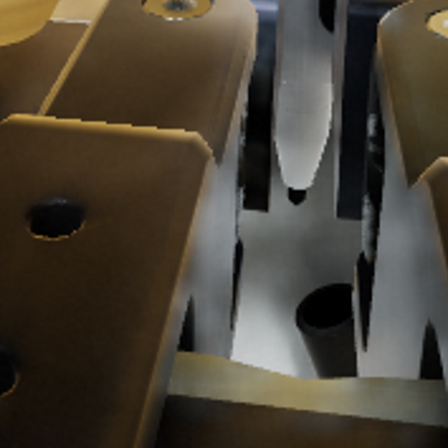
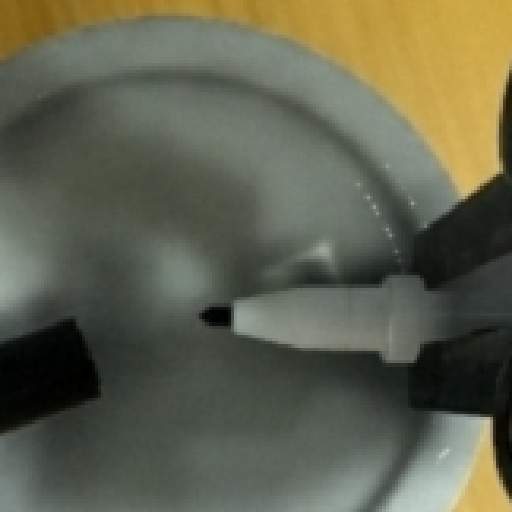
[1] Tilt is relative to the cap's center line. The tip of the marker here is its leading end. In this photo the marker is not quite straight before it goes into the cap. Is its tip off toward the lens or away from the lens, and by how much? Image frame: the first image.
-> Away from the lens, 11°
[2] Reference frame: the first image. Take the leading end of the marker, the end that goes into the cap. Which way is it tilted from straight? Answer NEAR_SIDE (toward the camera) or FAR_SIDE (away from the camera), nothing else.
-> FAR_SIDE
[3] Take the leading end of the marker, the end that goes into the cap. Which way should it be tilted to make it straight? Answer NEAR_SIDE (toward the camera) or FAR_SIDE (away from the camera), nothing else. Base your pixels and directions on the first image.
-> NEAR_SIDE
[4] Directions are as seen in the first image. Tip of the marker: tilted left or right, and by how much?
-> Left by 20°
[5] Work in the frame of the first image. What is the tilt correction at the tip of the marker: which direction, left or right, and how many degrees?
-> Right, 20°
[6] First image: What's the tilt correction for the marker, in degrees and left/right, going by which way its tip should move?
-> 20° right
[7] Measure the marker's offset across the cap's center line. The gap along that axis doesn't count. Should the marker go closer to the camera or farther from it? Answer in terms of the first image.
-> Closer
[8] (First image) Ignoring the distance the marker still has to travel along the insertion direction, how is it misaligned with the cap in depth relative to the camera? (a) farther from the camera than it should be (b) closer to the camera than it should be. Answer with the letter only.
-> a
